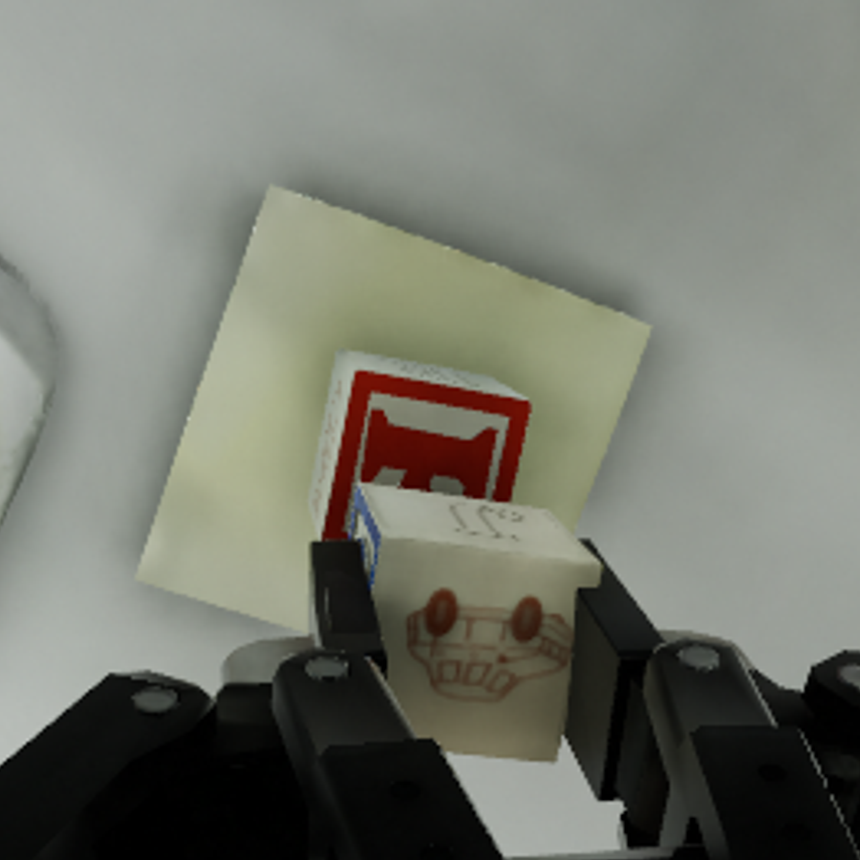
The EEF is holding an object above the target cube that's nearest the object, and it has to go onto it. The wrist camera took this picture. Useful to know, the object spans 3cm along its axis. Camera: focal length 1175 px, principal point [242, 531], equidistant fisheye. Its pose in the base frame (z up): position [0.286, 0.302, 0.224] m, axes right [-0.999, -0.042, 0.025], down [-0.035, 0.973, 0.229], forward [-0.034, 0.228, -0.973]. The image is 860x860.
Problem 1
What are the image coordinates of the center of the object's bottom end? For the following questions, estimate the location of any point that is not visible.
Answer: [436, 584]

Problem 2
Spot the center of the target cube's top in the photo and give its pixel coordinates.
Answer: [427, 474]

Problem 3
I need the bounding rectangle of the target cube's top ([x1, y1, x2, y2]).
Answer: [318, 366, 534, 578]

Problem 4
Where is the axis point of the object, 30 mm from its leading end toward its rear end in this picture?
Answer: [473, 651]

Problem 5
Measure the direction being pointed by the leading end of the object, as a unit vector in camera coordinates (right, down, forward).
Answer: [-0.01, -0.25, 0.97]

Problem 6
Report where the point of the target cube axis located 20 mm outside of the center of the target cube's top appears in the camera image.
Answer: [451, 500]

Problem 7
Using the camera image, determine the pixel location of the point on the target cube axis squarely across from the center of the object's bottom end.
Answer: [435, 483]

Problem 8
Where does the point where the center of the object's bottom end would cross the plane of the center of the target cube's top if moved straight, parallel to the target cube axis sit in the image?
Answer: [428, 572]

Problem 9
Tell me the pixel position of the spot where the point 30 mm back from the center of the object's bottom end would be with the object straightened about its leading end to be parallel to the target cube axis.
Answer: [477, 646]

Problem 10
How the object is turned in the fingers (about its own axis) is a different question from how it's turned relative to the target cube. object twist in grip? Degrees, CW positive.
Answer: +8°

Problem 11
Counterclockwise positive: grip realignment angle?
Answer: +8°

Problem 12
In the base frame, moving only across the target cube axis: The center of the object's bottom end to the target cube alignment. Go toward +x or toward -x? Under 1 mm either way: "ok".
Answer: +x

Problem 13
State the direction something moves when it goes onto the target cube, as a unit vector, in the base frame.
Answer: [0.00, 0.00, -1.00]

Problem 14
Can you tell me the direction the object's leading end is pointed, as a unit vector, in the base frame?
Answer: [-0.02, -0.02, -1.00]

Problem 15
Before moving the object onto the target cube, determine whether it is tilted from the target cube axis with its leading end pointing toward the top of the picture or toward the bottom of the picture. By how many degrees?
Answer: Up, 1 degree

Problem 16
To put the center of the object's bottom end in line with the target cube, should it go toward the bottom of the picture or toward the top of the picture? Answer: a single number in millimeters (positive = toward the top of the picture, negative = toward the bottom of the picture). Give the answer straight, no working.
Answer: 16.0

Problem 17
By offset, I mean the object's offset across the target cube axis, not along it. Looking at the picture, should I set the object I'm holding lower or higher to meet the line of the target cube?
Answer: higher

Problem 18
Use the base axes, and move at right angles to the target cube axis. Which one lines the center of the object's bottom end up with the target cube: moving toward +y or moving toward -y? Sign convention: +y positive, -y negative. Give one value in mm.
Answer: -16.0

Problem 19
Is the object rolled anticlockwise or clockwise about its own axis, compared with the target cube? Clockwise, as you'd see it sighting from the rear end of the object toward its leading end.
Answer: Anticlockwise

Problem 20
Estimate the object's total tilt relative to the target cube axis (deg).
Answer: 2 degrees
